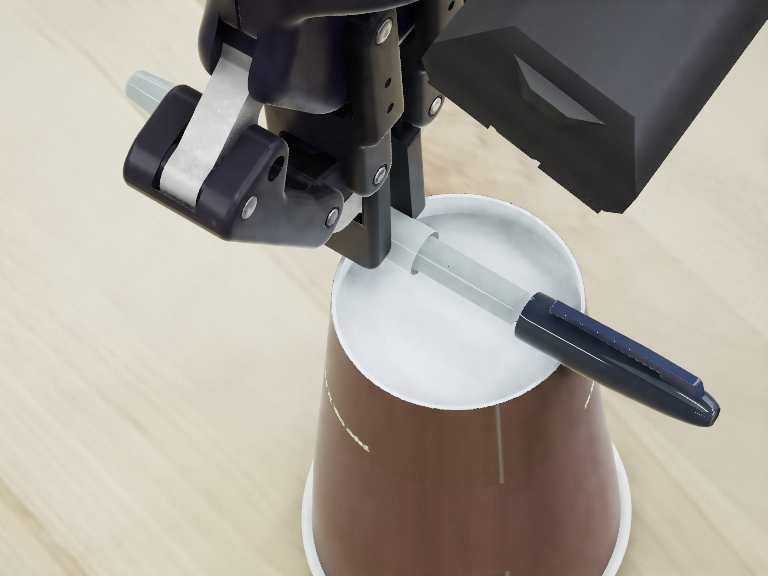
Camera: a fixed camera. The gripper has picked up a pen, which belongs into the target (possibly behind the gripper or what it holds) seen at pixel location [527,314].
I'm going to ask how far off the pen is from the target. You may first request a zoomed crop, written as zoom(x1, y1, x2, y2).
zoom(410, 210, 580, 380)
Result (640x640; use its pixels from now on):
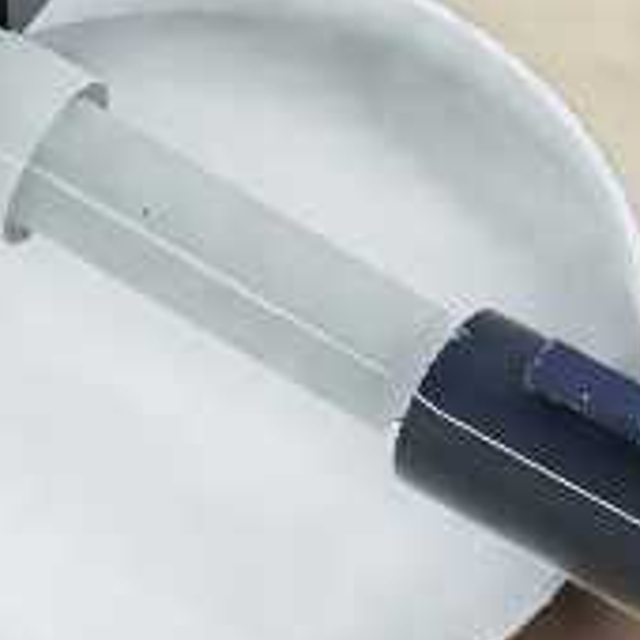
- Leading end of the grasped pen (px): (411, 371)
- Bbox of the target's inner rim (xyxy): [398, 320, 487, 467]
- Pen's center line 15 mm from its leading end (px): (210, 253)
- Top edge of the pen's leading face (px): (448, 309)
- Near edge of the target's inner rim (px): (422, 382)
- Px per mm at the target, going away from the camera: 4.6
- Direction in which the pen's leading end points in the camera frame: [0.83, 0.49, -0.28]
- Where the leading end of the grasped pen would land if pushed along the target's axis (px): (451, 393)
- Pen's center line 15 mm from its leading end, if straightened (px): (210, 261)
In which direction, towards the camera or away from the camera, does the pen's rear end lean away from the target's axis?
Towards
